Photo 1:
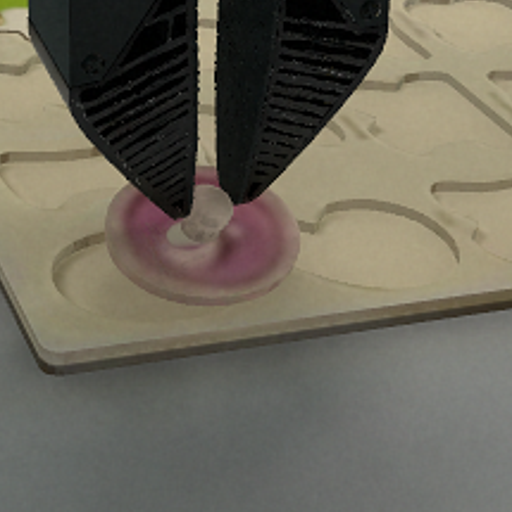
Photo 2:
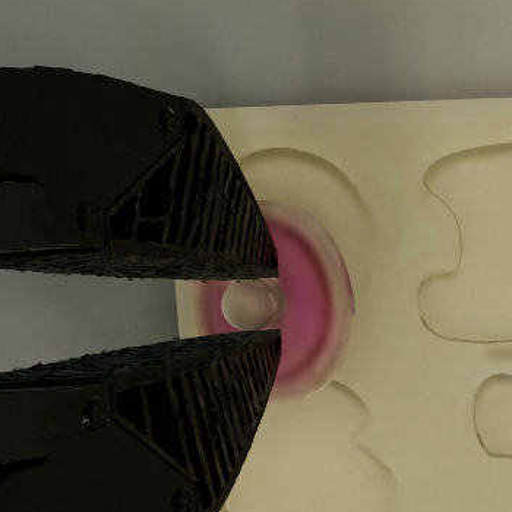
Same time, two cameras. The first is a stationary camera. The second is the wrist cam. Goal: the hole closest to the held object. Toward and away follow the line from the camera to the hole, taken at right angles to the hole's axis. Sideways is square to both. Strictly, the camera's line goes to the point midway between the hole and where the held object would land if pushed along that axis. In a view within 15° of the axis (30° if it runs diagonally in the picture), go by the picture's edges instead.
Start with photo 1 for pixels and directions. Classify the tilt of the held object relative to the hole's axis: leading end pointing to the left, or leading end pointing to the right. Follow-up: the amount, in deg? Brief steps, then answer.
Leading end at (203, 239)
10 mm back along its center line: (212, 210)
If it were straight, that would be at (207, 201)
The difference has a component of 6.2 px to the right
At about 4.54 px/mm, that's 6.2 / 4.54 = 1.4 mm
Its back end leans asin(1.4 / 10) = 8° that way, so its leading end points to the left
Answer: left, 8°
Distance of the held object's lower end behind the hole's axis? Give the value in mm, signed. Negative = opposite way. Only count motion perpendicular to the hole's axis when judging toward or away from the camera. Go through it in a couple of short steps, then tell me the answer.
Photo 1: leading end at (203, 239), hole at (152, 272)
Photo 2: leading end at (273, 301), hole at (285, 247)
Let g be the gap along the axis, d the offset away from photo 1's camera, and s the offset to the right in photo 1
s ≈ 10.6 mm
In photo 1 it looks 8.2 mm out along the axis: 0.85 g + 0.53 d - 0.01 s = 8.2
In photo 2 it looks 5.9 mm out along the axis: 0.31 g - 0.76 d + 0.58 s = 5.9
Solving: g = 7.6 mm, d = 3.4 mm
Answer: +3.4
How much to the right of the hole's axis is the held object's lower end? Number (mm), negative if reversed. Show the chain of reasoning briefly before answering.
Leading end at (203, 239), hole at (152, 272)
Gap along the axis ≈ 7.7 mm
Pushed straight in, it lands at (200, 268)
Its miss has a component of 47.0 px to the right
Scale that way ≈ 4.44 px/mm
Offset = 47.0 / 4.44 = 10.6 mm
Answer: +10.6
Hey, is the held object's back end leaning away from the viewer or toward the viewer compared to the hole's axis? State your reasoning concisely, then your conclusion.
If it were straight, the held object would be seen about 60° from end-on
It's seen about 43° from end-on
Its back end leans 60 - 43 = 17° toward the viewer, so its leading end points away from the viewer
Answer: toward
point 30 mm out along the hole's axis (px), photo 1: (163, 154)
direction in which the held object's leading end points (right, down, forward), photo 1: [-0.26, 0.65, 0.71]
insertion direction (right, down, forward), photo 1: [-0.12, 0.86, 0.50]
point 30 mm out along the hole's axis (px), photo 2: (238, 262)
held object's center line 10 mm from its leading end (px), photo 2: (243, 309)
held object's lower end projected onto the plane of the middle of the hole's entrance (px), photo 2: (284, 296)
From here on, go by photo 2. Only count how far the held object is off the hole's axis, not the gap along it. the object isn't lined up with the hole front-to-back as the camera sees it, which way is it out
back, away from the camera
